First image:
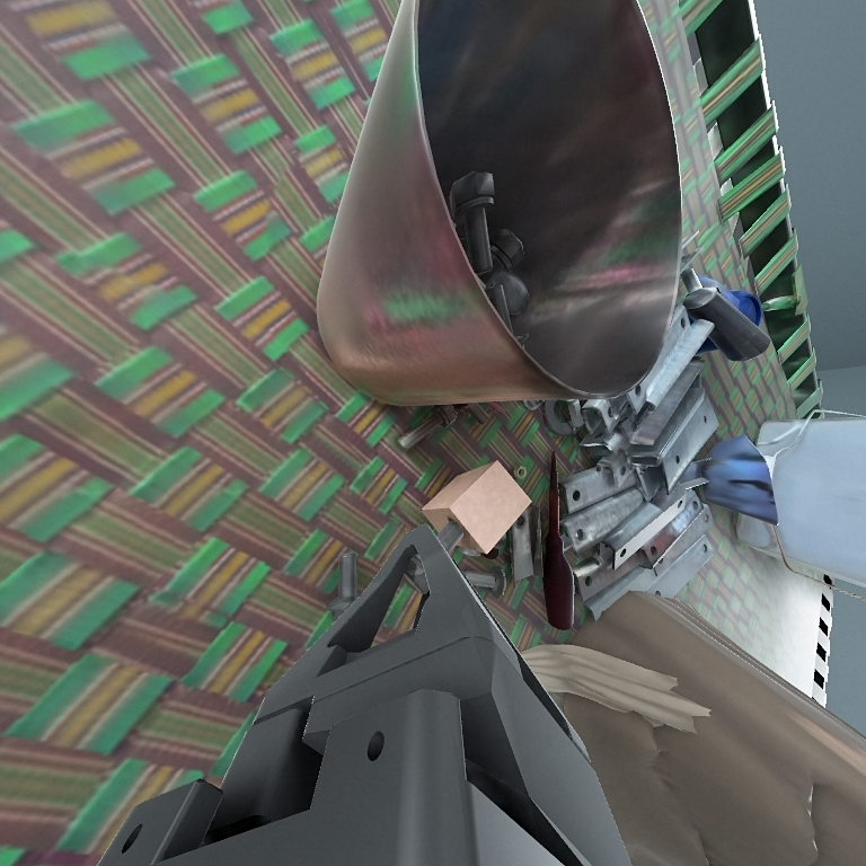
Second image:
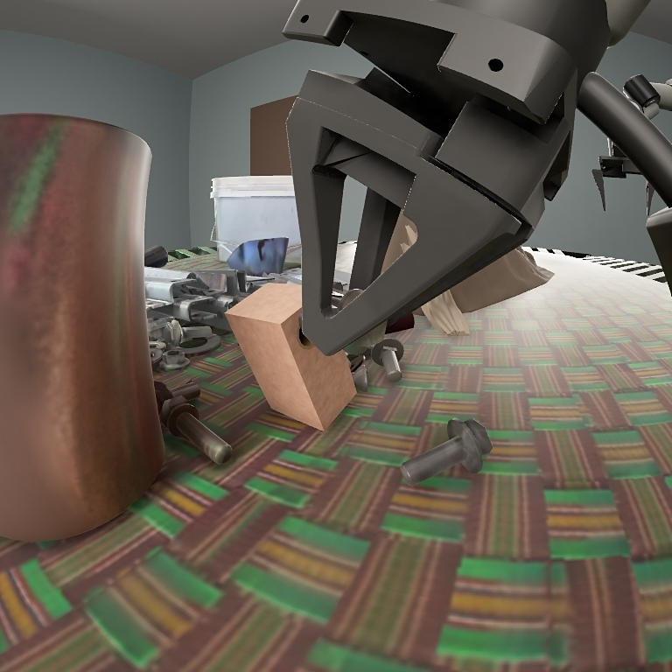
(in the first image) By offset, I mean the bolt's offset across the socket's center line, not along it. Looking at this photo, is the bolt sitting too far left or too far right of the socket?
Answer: It's sitting too far right.

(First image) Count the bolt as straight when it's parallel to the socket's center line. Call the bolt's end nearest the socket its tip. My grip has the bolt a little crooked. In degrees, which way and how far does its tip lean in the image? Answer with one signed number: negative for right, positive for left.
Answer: 3.4°

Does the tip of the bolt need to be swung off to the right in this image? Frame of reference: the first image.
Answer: Yes.

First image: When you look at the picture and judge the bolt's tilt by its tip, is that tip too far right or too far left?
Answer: The tip is too far left.

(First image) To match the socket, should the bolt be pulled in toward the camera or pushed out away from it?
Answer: Pushed out

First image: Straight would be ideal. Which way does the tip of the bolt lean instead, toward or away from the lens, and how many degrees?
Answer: Away from the lens, 4.2°
